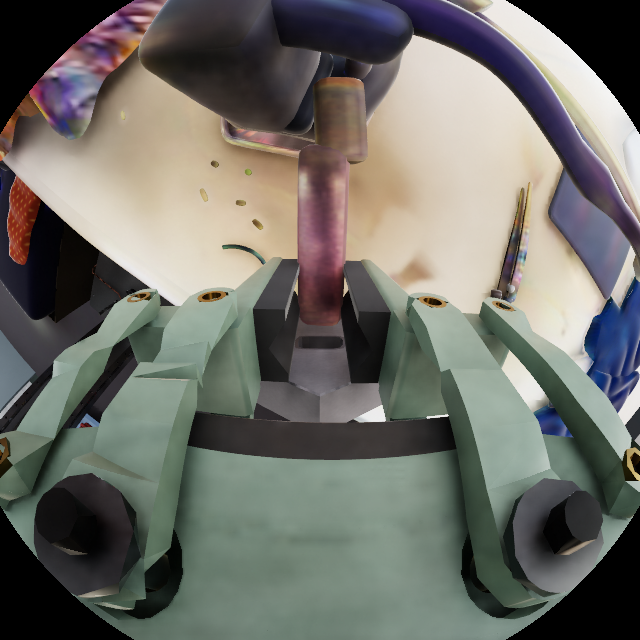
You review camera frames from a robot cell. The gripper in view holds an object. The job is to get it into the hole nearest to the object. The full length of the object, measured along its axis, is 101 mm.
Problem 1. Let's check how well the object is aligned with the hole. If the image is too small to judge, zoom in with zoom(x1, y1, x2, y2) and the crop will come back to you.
zoom(150, 100, 410, 360)
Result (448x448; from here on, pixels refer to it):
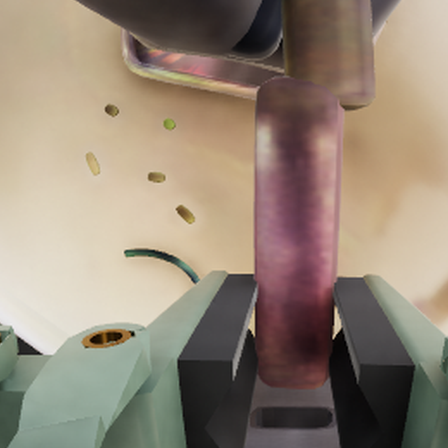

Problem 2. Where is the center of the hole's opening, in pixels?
[293, 417]

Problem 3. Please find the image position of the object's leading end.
[295, 385]

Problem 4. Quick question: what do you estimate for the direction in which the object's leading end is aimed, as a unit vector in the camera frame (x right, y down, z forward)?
[-0.01, 0.89, 0.46]

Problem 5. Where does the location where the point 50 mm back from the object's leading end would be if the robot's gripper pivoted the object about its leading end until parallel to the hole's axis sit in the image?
[296, 177]

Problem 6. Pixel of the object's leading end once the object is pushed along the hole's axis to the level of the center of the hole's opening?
[295, 407]

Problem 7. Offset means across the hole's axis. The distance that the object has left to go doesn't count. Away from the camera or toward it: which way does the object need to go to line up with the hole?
toward

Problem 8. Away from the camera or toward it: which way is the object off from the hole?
away

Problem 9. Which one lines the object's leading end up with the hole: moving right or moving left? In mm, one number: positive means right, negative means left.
-0.3
